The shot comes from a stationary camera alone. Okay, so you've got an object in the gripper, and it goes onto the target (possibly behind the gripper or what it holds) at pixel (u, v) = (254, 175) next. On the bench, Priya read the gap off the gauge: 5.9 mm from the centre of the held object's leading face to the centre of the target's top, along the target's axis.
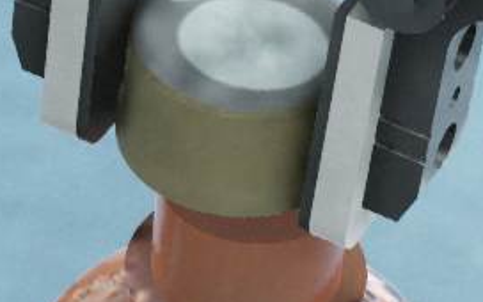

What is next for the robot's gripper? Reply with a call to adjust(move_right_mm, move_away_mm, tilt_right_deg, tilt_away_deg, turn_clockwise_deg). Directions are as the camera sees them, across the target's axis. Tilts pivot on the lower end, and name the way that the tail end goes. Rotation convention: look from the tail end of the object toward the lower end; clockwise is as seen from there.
adjust(2.8, -1.1, -1, 0, 0)
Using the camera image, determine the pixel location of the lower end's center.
x=235, y=134
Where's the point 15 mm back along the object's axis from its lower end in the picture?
x=244, y=47
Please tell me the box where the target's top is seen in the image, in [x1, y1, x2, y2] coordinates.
[157, 109, 350, 243]
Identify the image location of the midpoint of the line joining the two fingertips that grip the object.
x=232, y=112
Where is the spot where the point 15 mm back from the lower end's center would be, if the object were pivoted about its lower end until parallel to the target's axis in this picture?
x=241, y=47
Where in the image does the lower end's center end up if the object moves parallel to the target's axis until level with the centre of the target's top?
x=232, y=167
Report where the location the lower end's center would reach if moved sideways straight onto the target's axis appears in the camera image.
x=256, y=142
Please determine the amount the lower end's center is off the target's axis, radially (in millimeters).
3.1 mm
